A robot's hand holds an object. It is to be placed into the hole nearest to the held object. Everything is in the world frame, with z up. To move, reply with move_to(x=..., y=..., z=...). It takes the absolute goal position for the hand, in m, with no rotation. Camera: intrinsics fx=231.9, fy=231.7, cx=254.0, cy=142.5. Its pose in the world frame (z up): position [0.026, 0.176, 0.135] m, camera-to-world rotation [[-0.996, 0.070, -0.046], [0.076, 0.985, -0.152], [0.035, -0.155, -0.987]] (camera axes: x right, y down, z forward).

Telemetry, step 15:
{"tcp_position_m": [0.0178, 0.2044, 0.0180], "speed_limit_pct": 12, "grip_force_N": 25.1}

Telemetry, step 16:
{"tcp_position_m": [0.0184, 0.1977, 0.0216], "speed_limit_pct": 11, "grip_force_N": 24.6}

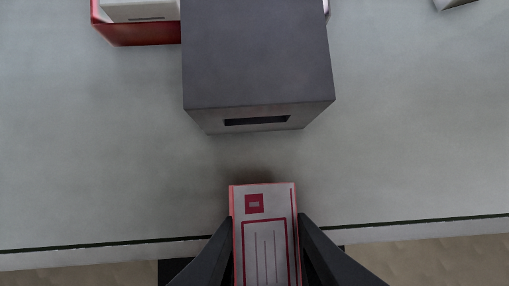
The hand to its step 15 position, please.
move_to(x=0.0178, y=0.2044, z=0.0180)
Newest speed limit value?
11%
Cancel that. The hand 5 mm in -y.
move_to(x=0.0184, y=0.1927, z=0.0216)
